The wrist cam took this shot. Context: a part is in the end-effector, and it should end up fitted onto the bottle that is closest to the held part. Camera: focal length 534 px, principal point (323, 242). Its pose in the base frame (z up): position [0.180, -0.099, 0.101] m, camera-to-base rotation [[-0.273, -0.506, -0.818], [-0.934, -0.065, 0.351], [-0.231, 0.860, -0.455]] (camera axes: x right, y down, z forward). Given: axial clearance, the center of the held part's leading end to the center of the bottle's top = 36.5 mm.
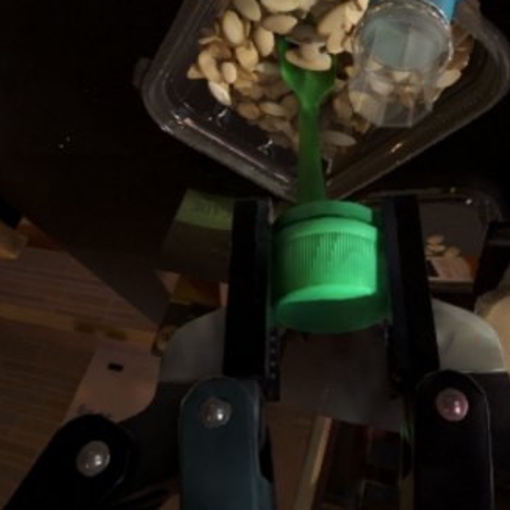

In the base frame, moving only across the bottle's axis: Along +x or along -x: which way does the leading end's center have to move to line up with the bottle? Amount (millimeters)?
+x, 1.9 mm

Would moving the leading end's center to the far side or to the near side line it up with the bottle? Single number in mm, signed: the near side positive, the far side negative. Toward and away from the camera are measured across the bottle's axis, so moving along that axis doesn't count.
4.5

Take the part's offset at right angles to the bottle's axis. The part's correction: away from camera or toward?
Toward the camera.

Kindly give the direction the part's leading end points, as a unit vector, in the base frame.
[0.05, 0.25, -0.97]

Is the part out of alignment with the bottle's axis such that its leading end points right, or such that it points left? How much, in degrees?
Left, 15 deg

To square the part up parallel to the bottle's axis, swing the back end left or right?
Left

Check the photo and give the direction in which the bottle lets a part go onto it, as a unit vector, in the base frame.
[0.00, 0.00, -1.00]

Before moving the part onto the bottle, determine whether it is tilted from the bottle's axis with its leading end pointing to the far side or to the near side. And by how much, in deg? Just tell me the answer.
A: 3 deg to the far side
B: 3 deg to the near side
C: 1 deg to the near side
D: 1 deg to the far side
A

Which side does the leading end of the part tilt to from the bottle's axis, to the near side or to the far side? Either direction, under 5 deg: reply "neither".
neither
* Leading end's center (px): (327, 231)
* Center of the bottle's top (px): (389, 99)
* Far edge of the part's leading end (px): (323, 258)
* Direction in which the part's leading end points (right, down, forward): [-0.03, -0.87, 0.49]
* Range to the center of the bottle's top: 13.3 cm
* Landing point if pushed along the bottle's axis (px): (361, 106)
